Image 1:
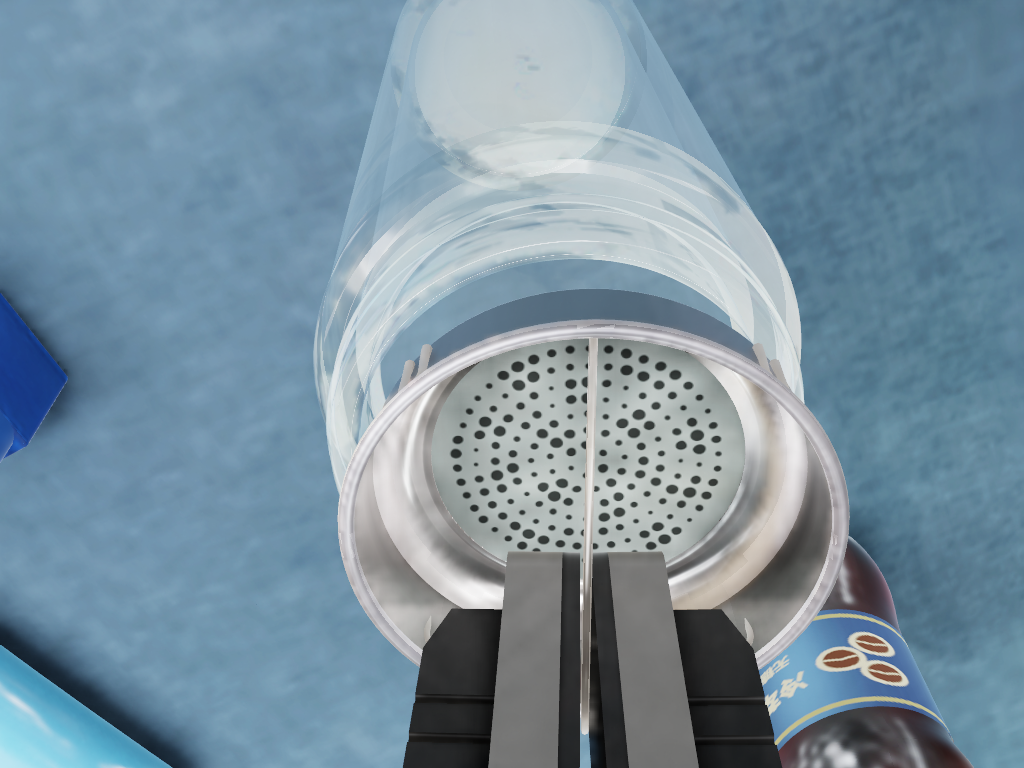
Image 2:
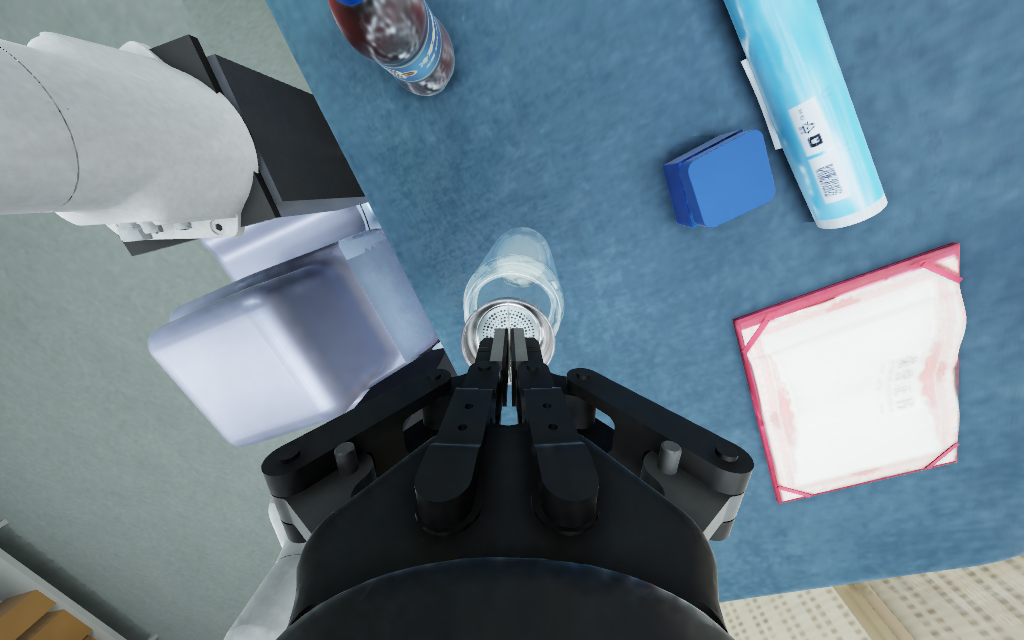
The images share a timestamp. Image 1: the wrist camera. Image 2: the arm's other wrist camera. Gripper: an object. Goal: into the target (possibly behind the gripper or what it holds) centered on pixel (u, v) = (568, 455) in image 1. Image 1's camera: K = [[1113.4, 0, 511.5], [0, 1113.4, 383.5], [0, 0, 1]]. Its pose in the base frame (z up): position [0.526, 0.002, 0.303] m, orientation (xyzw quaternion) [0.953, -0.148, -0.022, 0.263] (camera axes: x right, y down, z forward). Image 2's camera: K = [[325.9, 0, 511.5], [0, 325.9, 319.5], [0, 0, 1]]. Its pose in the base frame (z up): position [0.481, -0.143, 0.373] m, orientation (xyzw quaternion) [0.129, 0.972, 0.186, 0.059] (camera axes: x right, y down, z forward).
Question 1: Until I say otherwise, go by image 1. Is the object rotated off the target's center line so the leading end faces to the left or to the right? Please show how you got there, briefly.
Leading end at (586,459)
10 mm back along its center line: (589,515)
If it were straight, that would be at (595,513)
The difference has a component of 6.2 px to the left
At about 9.49 px/mm, that's 6.2 / 9.49 = 0.7 mm
Its tail end leans asin(0.7 / 10) = 4° that way, so its leading end points to the right
So: right
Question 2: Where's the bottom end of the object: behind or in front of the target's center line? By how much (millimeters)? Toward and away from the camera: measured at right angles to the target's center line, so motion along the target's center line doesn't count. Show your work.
Image 1: leading end at (586,459), target at (568,455)
Image 2: leading end at (508,333), target at (511,318)
Let g be the gap along the axis, d the offset away from image 1's camera, and s the offset to the right in image 1
s ≈ 2.0 mm
In image 1 it looks 0.8 mm out along the axis: 0.57 g + 0.82 d - 0.01 s = 0.8
In image 2 it looks 9.4 mm out along the axis: 0.38 g - 0.89 d + 0.27 s = 9.4
Solving: g = 9.8 mm, d = -5.8 mm
So: in front, 5.8 mm
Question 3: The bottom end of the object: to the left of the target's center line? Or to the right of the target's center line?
right
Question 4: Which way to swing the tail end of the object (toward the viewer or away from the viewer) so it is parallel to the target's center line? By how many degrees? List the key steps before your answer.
If it were straight, the object would be seen about 35° from end-on
It's seen about 36° from end-on
Its tail end leans 36 - 35 = 1° away from the viewer, so its leading end points toward the viewer
So: toward, 1°
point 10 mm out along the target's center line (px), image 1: (575,503)
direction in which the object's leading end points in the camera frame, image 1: [0.03, -0.53, 0.85]
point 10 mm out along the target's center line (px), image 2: (510,324)
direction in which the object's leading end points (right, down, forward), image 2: [0.00, -0.35, 0.94]
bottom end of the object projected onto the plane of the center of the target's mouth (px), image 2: (509,327)
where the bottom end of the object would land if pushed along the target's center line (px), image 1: (578,413)
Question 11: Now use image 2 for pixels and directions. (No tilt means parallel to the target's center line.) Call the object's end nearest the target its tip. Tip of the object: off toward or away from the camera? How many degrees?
Away, 2°
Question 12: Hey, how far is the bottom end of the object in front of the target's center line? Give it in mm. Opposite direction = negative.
-6.1
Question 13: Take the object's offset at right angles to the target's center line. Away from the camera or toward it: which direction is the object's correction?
Toward the camera.
